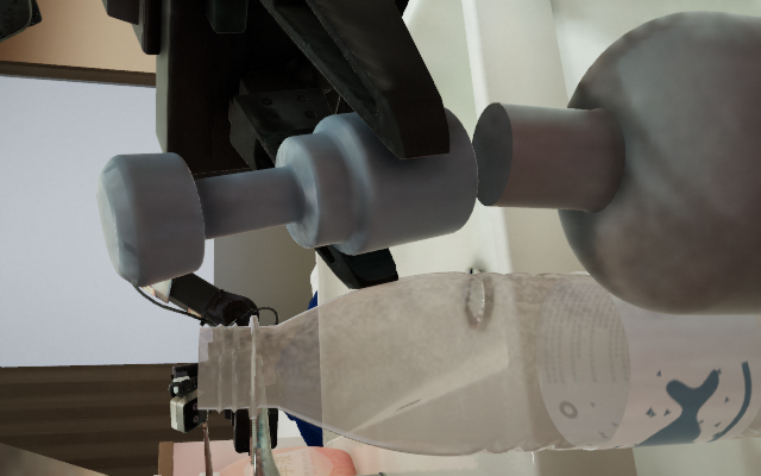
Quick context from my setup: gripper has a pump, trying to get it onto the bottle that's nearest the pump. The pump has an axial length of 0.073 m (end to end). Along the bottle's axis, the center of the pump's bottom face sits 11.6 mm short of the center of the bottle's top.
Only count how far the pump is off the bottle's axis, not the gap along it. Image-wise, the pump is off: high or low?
Low
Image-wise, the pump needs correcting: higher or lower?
Higher
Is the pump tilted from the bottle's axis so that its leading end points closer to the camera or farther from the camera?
Farther
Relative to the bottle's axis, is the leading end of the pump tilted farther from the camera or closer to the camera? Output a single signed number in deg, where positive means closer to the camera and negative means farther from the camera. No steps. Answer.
-15
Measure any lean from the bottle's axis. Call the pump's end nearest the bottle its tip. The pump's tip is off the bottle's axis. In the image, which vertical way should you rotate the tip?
Down
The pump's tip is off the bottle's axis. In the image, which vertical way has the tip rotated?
Up
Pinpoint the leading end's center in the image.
(439, 169)
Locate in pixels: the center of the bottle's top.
(490, 154)
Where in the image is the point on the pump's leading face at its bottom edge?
(444, 233)
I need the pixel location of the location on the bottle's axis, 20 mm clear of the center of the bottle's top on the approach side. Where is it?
(406, 150)
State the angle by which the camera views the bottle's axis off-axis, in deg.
66°
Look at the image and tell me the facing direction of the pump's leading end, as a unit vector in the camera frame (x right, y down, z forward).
[0.86, -0.18, 0.47]
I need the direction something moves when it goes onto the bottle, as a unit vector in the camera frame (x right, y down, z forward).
[0.97, 0.02, 0.26]
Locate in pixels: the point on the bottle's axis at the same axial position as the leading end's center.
(442, 152)
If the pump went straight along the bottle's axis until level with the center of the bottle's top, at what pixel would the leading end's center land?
(486, 172)
